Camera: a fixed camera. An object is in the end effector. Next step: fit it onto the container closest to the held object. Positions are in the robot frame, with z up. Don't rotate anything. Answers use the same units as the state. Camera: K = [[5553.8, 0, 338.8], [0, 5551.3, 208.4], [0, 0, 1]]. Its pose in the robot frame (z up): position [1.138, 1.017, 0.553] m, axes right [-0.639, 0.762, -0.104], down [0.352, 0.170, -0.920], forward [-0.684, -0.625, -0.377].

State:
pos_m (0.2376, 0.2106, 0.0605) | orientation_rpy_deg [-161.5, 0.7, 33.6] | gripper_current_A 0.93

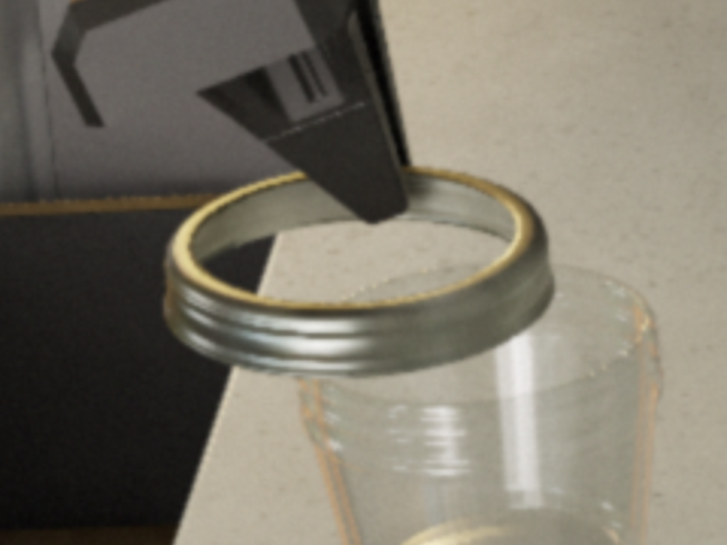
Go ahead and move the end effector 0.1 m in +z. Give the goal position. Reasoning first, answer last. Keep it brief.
Now at (0.2376, 0.2106, 0.0605)
Move by (0.0000, 0.0000, 0.1000)
x: 0.2376 + 0.0000 = 0.2376
y: 0.2106 + 0.0000 = 0.2106
z: 0.0605 + 0.1000 = 0.1605
=> (0.2376, 0.2106, 0.1605)
